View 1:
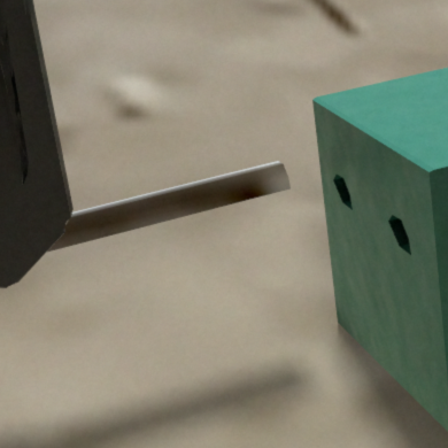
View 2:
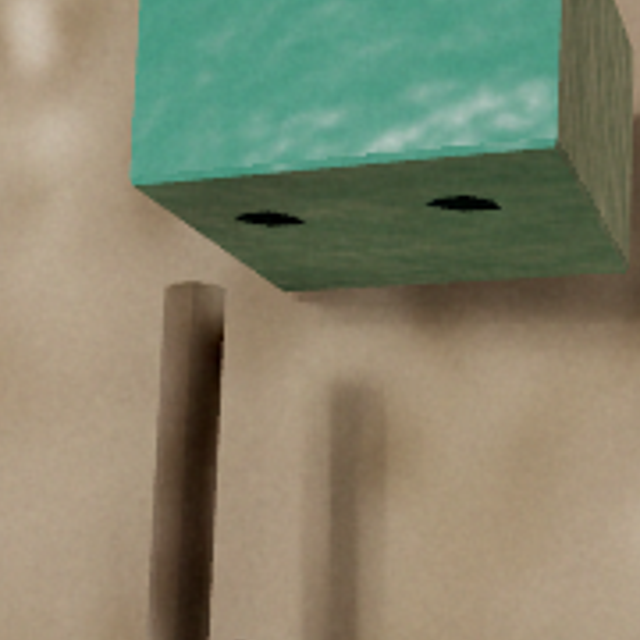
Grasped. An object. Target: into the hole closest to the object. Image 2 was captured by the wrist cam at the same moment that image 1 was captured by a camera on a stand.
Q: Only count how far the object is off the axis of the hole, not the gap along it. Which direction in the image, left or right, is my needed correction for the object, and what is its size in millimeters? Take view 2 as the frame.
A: Right, 5.1 mm

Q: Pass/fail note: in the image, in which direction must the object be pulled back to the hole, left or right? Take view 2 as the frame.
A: Right

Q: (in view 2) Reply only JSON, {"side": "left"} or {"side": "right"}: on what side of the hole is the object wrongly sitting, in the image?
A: {"side": "left"}
